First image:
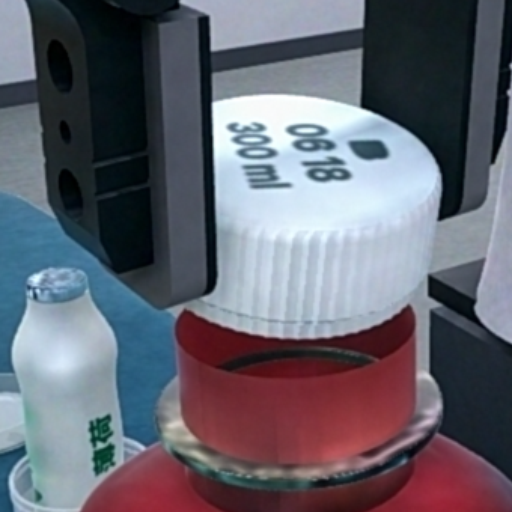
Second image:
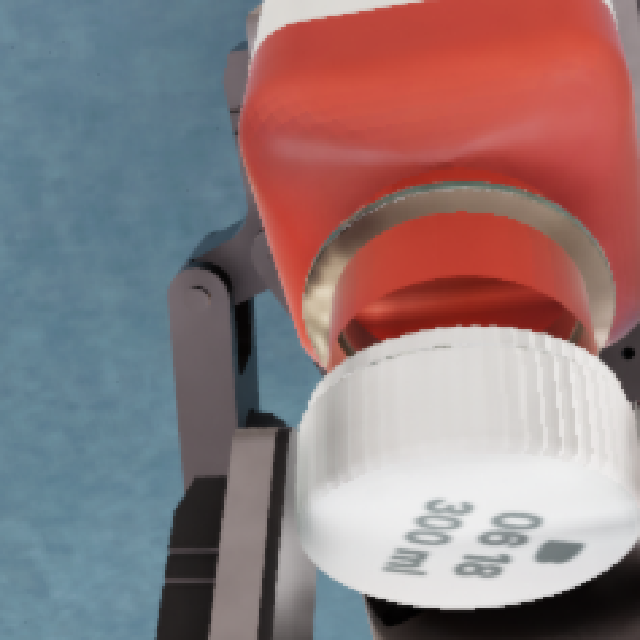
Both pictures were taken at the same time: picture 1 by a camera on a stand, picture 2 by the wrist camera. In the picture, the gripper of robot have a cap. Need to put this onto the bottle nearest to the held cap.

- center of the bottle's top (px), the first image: (298, 399)
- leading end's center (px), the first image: (286, 260)
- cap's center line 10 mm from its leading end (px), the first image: (292, 199)
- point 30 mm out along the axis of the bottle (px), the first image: (291, 210)
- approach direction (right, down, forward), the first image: [0.03, 0.94, 0.35]
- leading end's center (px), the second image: (466, 417)
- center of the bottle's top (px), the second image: (459, 314)
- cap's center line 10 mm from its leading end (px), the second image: (470, 488)
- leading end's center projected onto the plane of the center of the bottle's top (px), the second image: (460, 303)
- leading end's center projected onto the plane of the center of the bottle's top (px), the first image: (291, 393)
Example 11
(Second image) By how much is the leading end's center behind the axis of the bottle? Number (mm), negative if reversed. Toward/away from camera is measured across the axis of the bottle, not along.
-2
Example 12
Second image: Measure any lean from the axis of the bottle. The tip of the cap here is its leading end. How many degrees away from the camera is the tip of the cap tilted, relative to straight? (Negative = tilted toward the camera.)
-12°
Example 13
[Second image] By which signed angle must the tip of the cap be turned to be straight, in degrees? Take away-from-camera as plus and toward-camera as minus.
+12°
